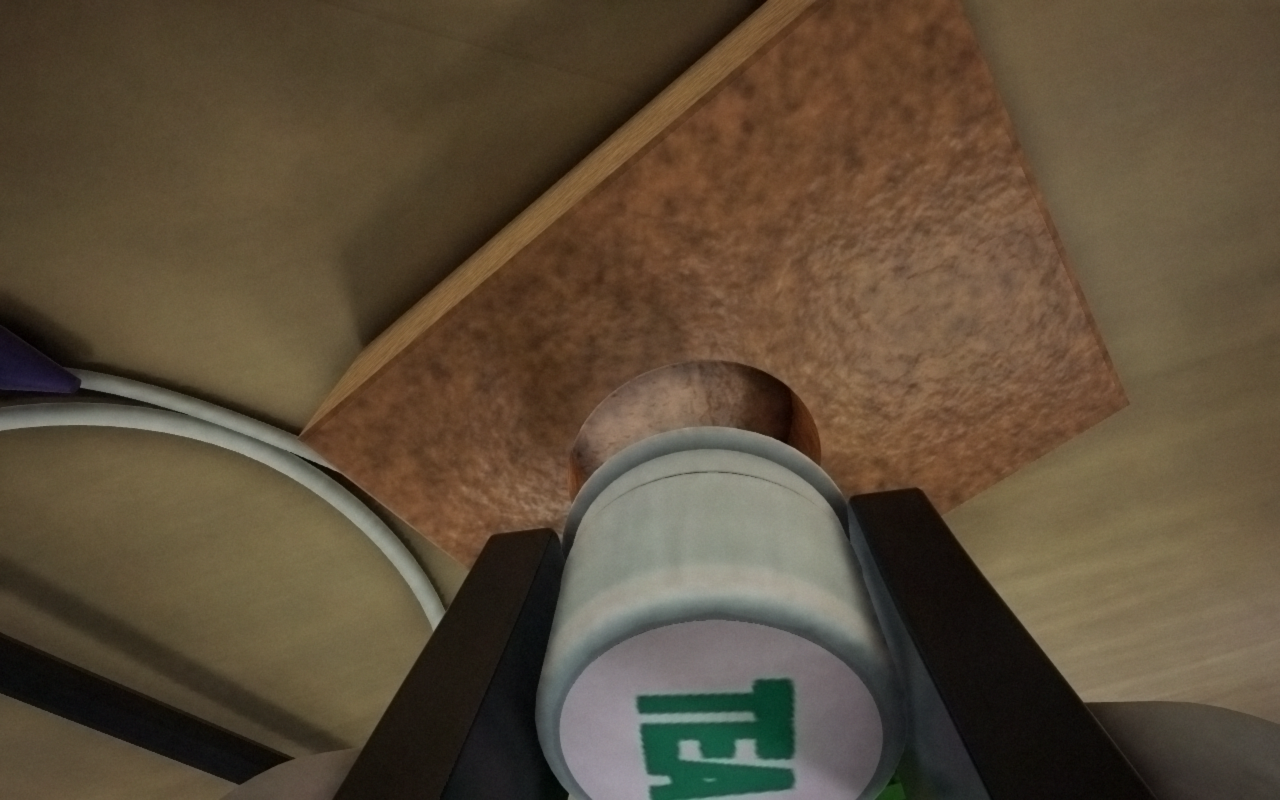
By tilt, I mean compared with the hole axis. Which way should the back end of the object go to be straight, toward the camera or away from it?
Away from the camera, by 7°.
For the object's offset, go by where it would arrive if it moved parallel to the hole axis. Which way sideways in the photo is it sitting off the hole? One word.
left
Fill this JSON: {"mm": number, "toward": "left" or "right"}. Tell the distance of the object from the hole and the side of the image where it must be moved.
{"mm": 1, "toward": "right"}
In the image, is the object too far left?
Yes
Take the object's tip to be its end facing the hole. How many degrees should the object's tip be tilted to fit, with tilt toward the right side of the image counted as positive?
-7°
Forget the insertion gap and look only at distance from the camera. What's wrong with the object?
Too close to the camera.
